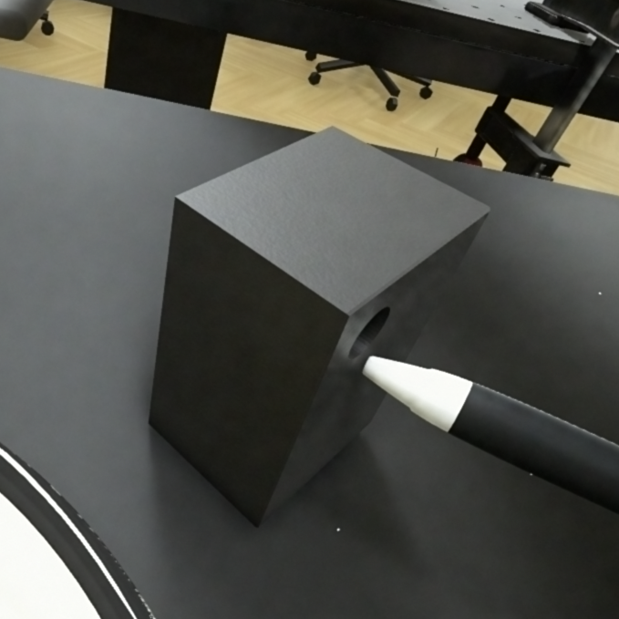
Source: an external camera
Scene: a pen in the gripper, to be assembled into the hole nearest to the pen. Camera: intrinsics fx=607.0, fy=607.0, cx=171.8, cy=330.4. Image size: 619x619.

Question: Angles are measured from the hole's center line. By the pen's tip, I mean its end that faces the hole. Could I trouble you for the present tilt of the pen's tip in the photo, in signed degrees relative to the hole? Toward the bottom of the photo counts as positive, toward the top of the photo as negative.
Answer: +11.3°
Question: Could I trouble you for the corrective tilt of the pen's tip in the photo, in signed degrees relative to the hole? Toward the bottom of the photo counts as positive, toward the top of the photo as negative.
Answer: -11.3°
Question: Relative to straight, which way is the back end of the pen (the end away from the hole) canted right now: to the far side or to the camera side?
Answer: Far side
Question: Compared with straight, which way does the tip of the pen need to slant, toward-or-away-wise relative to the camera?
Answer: Away from the camera
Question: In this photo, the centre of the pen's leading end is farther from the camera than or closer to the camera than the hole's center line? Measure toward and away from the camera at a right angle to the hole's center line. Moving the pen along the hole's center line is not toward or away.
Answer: farther
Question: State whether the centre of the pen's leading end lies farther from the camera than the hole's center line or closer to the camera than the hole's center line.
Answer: farther
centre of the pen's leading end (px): (366, 364)
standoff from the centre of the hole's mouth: 1.4 mm
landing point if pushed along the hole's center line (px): (360, 360)
